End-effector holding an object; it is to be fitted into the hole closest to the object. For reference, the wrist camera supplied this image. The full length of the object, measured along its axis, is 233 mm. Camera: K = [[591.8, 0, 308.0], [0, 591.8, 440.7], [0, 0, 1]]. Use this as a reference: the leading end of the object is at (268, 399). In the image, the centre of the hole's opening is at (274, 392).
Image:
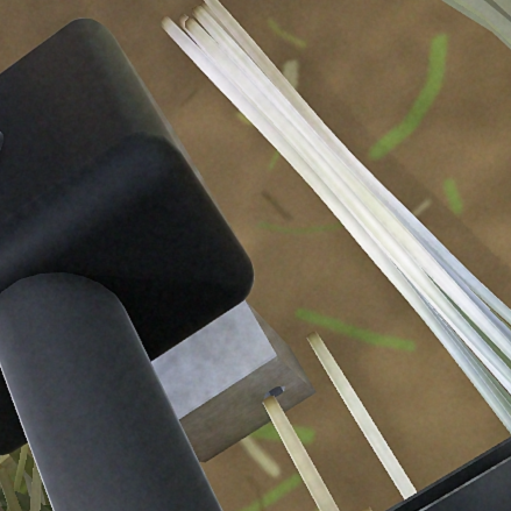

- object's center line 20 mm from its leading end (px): (300, 454)
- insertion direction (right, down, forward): [-0.48, -0.84, 0.25]
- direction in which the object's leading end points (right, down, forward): [-0.49, -0.84, 0.24]
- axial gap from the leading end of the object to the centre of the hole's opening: 0.0023 m
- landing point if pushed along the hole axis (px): (264, 392)
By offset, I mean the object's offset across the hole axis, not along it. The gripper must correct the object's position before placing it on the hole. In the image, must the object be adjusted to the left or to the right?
To the right
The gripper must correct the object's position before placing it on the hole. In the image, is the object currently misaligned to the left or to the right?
To the left
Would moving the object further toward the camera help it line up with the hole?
No
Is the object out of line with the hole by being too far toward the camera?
Yes
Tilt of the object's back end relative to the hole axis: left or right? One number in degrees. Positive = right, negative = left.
1
